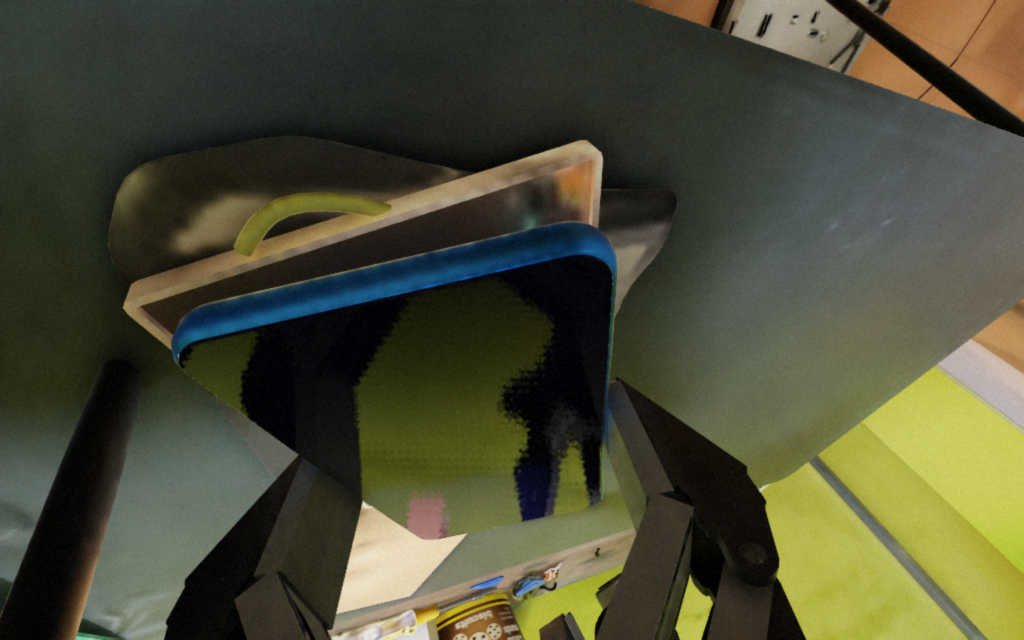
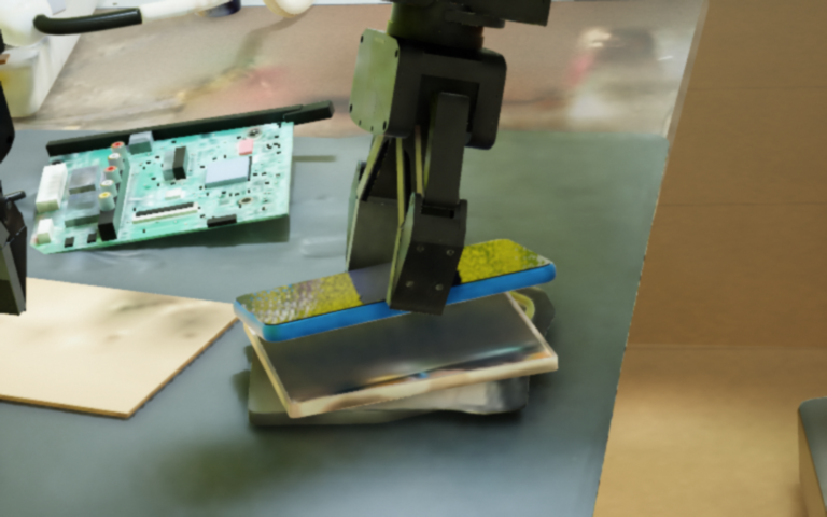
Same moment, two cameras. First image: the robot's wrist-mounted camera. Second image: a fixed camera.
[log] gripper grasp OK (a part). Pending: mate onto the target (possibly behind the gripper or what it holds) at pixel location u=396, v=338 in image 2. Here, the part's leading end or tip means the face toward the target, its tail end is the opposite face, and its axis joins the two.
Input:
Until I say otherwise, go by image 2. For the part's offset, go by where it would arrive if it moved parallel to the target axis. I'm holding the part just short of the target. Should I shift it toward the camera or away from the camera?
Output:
I should shift it away from the camera.
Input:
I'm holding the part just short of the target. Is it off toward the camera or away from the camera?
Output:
It's off toward the camera.
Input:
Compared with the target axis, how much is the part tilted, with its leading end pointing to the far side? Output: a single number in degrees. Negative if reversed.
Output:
-11
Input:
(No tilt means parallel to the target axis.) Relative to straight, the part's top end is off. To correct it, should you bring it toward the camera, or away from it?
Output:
toward
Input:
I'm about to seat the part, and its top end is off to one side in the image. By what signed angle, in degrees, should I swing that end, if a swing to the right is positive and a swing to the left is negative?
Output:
4°
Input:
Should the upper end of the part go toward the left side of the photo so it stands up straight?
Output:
No
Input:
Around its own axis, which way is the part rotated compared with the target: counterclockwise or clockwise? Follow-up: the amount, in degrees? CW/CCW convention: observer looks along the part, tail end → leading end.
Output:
1 deg counterclockwise
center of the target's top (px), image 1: x=448, y=379
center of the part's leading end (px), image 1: x=471, y=433
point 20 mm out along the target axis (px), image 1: x=464, y=429
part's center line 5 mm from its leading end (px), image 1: x=473, y=449
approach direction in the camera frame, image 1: [-0.34, -0.68, 0.65]
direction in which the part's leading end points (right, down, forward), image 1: [-0.15, -0.76, 0.64]
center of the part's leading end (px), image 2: x=393, y=297
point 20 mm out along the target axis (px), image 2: x=393, y=301
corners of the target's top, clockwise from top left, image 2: x=246, y=318, x=490, y=274, x=553, y=358, x=292, y=407
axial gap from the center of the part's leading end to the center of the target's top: 22.4 mm
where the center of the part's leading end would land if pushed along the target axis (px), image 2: x=397, y=339
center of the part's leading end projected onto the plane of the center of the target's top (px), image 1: x=453, y=377
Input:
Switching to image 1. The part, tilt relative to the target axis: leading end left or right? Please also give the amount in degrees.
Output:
12 deg right
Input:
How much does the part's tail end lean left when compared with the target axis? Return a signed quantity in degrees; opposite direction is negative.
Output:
+12
